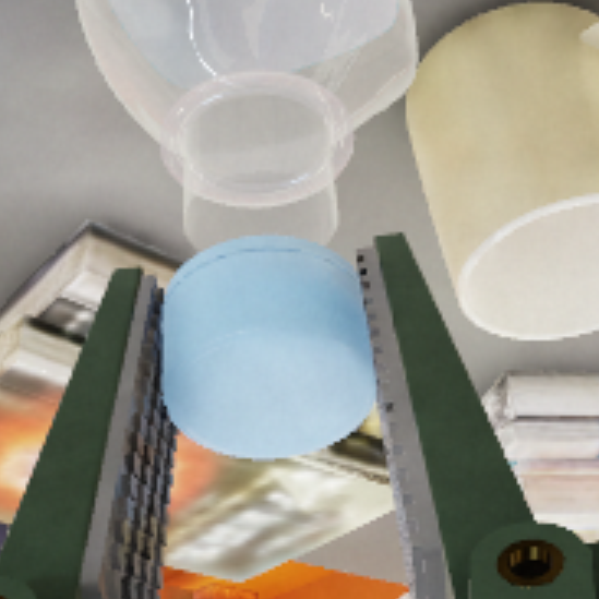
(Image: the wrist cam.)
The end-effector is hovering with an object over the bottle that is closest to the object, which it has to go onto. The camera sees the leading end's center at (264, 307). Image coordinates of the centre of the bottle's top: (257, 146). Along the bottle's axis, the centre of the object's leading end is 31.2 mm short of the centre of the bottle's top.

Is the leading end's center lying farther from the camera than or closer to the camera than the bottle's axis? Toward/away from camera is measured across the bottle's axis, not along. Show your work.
Leading end at (264, 307), bottle at (257, 146)
Gap along the axis ≈ 31.2 mm
Pushed straight on, it lands at (257, 160)
Its miss has a component of 14.1 px farther from the camera
Scale that way ≈ 3.92 px/mm
Offset = 14.1 / 3.92 = 3.6 mm
Answer: farther
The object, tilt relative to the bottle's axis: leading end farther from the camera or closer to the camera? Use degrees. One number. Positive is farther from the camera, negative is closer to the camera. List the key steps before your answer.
If it were straight, the object would be seen about 56° from end-on
It's seen about 46° from end-on
Its back end leans 56 - 46 = 10° closer to the camera, so its leading end points farther from the camera
Answer: 10
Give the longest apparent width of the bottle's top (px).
195 px
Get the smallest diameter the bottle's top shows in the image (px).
133 px
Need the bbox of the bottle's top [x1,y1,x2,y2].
[159, 74, 353, 209]
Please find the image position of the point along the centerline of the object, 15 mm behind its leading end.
(269, 381)
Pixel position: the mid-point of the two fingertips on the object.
(268, 325)
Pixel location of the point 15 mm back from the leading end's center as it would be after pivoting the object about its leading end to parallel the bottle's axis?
(269, 390)
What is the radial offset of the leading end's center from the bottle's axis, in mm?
3.6 mm
